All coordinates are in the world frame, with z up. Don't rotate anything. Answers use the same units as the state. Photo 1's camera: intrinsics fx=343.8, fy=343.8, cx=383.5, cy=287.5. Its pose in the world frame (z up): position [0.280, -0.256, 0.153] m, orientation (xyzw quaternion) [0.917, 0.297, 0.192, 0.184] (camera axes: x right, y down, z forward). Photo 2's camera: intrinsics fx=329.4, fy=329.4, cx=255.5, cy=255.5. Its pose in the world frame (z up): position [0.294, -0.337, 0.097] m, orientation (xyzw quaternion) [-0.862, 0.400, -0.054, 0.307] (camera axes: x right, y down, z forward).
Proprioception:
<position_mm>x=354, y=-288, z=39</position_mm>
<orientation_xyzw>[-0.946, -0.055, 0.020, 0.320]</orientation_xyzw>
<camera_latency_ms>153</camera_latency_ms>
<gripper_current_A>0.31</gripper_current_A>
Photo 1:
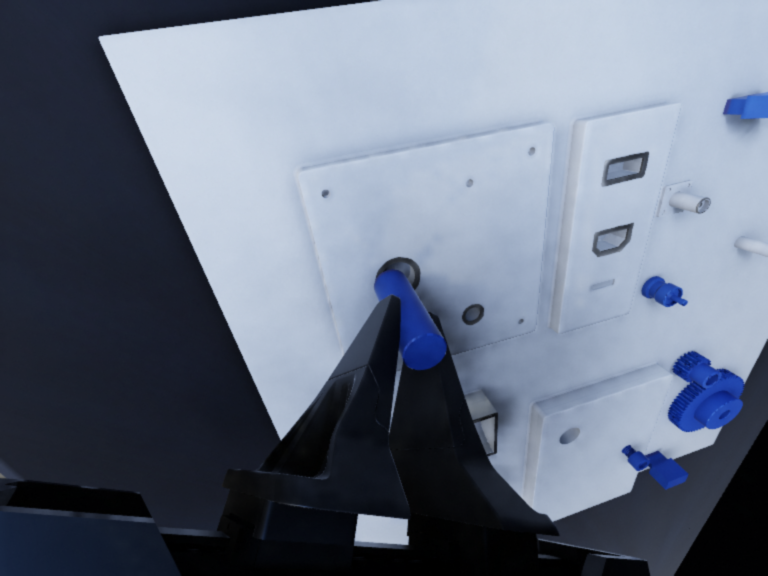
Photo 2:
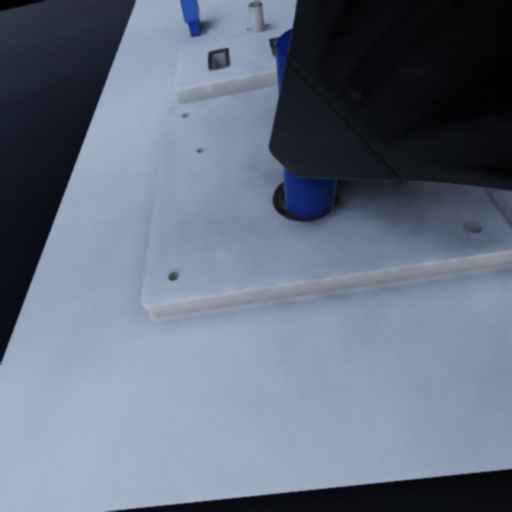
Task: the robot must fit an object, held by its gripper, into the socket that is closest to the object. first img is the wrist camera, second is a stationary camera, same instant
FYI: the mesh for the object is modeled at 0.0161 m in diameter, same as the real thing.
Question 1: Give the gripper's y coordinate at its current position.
-288

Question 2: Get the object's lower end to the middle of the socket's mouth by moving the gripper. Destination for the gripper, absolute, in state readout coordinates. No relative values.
x=356, y=-284, z=38
